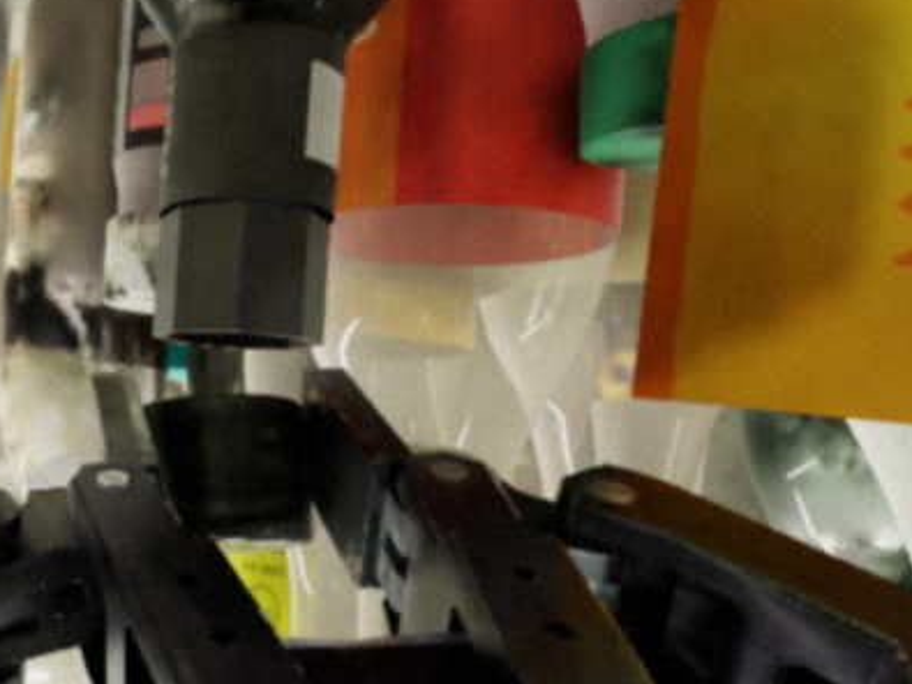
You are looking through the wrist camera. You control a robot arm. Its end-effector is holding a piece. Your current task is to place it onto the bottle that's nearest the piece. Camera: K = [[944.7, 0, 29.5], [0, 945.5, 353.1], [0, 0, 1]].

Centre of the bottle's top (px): (235, 340)
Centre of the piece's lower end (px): (209, 413)
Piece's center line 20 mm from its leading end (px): (218, 523)
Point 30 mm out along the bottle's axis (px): (225, 517)
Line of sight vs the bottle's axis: 84°
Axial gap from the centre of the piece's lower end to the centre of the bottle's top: 12 mm
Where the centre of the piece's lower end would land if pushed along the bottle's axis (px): (213, 346)
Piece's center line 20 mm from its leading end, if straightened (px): (202, 523)

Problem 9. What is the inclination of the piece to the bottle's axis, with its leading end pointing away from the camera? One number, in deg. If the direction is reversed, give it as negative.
10

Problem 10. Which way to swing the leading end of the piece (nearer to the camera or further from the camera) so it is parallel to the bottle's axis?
Nearer

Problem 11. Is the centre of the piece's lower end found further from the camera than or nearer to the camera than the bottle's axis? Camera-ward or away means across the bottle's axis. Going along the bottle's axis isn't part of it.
Further

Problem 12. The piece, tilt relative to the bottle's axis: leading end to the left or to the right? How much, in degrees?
Left, 8°

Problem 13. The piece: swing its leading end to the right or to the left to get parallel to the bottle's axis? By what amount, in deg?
Right, 8°

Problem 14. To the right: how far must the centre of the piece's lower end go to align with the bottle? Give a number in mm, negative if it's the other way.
4

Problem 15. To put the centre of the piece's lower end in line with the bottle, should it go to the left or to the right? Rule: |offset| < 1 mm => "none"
Right
